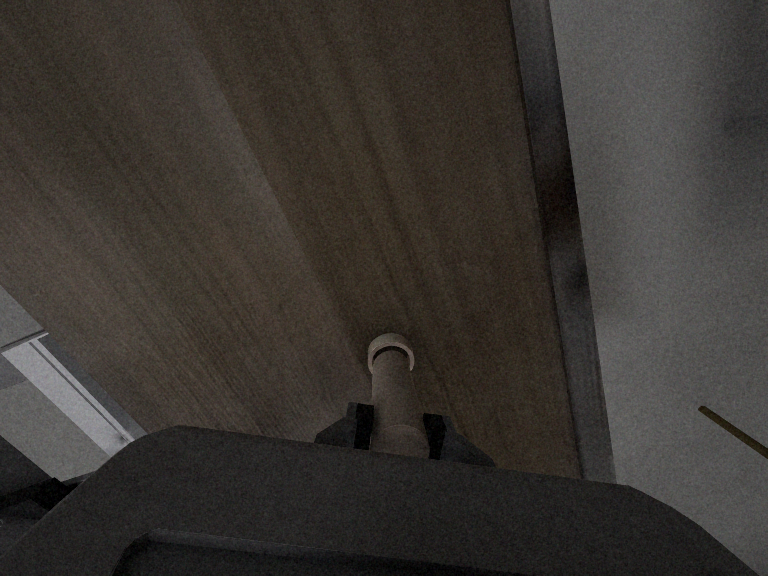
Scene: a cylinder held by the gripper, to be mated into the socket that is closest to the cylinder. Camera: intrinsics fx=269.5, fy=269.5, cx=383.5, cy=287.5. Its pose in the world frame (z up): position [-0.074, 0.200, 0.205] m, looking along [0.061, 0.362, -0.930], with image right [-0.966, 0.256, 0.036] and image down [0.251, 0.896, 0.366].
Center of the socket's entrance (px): (390, 362)
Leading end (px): (390, 367)
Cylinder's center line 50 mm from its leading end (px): (394, 404)
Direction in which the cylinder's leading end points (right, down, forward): [-0.02, -0.19, 0.98]
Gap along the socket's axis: 10.4 mm
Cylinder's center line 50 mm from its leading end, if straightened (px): (395, 416)
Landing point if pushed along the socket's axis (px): (390, 359)
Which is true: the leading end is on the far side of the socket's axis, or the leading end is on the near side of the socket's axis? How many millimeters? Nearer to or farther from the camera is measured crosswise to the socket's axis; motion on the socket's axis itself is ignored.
Near side, 3.2 mm
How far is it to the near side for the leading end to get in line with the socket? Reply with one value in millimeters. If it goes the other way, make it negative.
-3.2
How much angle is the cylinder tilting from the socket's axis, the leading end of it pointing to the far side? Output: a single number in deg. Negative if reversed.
10.6
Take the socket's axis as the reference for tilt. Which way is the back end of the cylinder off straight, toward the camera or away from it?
Toward the camera, by 10.6°.
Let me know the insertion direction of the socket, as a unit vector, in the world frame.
[0.00, 0.00, -1.00]
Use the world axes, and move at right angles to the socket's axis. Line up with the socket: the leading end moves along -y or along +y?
+y
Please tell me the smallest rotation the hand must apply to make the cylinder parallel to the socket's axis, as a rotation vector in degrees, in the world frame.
[-11, 2, 0]
